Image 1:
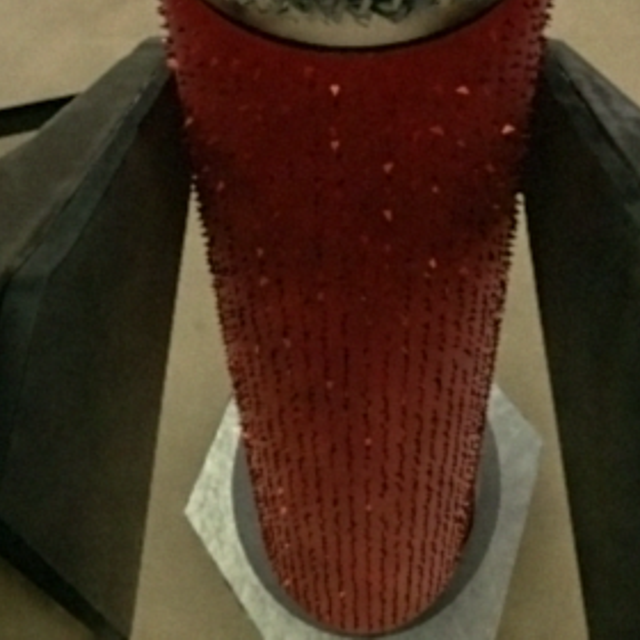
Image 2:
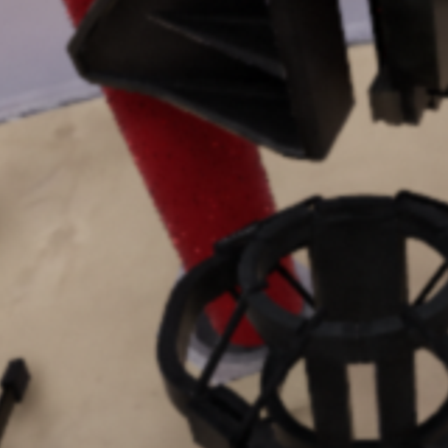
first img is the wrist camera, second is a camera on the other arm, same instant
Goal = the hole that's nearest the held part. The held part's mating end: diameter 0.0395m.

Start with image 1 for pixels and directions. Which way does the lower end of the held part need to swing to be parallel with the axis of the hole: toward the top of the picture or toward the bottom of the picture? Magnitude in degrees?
Up, 6°
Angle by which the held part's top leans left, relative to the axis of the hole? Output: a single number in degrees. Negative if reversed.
0
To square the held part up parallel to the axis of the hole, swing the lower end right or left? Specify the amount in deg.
0°
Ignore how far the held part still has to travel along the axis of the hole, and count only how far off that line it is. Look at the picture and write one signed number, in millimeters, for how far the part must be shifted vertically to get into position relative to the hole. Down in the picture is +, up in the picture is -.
-7.6 mm
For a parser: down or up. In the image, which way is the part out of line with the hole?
down
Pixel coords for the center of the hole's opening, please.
(366, 475)
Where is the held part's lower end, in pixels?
(365, 517)
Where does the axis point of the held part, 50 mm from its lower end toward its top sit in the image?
(363, 420)
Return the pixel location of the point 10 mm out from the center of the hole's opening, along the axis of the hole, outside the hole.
(365, 464)
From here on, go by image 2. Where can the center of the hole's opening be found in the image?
(241, 306)
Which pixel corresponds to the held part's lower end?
(256, 307)
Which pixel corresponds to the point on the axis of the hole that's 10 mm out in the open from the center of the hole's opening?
(237, 292)
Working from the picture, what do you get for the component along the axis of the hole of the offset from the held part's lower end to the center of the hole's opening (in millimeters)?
3.3 mm
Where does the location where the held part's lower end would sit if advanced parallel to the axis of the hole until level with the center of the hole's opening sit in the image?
(257, 312)
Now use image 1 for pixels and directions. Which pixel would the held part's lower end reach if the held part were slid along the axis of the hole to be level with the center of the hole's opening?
(365, 520)
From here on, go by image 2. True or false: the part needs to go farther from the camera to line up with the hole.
True
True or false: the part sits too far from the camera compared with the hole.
False
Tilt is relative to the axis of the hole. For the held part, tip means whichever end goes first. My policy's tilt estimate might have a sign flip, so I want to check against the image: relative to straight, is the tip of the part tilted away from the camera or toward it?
The tip is tilted toward the camera.
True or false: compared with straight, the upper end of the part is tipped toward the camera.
False
